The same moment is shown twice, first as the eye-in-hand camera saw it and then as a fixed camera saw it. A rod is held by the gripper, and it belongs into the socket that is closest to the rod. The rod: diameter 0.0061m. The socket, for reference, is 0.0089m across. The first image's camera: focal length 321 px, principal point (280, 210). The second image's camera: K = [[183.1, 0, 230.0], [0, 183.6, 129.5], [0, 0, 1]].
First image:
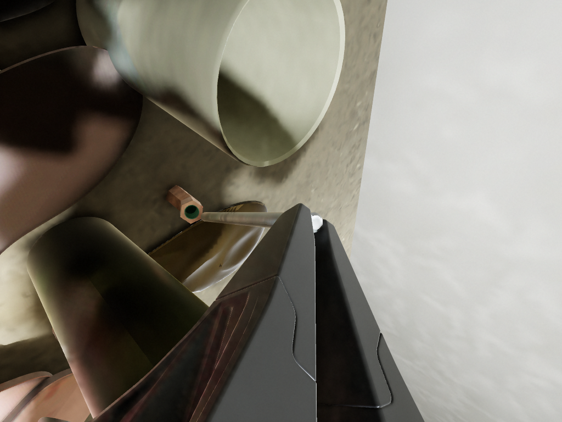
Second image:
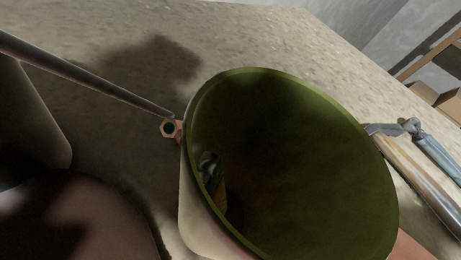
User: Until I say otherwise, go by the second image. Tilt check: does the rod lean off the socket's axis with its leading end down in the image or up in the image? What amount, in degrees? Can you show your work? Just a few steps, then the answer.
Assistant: Leading end at (171, 116)
50 mm back along its center line: (114, 91)
If it were straight, that would be at (124, 106)
The difference has a component of 14.4 px up in the image
At about 2.04 px/mm, that's 14.4 / 2.04 = 7.1 mm
Its back end leans asin(7.1 / 50) = 8° that way, so its leading end points down in the image
So: down, 8°

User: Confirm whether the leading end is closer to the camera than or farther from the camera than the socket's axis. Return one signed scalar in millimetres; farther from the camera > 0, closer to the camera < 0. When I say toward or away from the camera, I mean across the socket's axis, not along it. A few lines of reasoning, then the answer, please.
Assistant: Leading end at (171, 116), socket at (168, 128)
Gap along the axis ≈ 1.9 mm
Pushed straight in, it lands at (172, 116)
Its miss has a component of 2.3 px closer to the camera
Scale that way ≈ 1.23 px/mm
Offset = 2.3 / 1.23 = 1.9 mm
So: -1.9

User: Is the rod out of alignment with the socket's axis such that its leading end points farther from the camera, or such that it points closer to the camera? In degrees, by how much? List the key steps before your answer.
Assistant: Leading end at (171, 116)
50 mm back along its center line: (114, 91)
If it were straight, that would be at (124, 106)
The difference has a component of 13.2 px farther from the camera
At about 1.83 px/mm, that's 13.2 / 1.83 = 7.2 mm
Its back end leans asin(7.2 / 50) = 8° that way, so its leading end points closer to the camera
So: closer, 8°
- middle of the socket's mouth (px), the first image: (191, 212)
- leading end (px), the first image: (205, 216)
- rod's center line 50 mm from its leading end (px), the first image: (227, 217)
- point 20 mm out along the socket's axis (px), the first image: (193, 216)
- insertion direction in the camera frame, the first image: [-0.31, -0.12, 0.94]
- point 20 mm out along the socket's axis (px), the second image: (154, 127)
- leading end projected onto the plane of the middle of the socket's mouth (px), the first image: (204, 216)

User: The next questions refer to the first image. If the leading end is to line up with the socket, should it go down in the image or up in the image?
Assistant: up
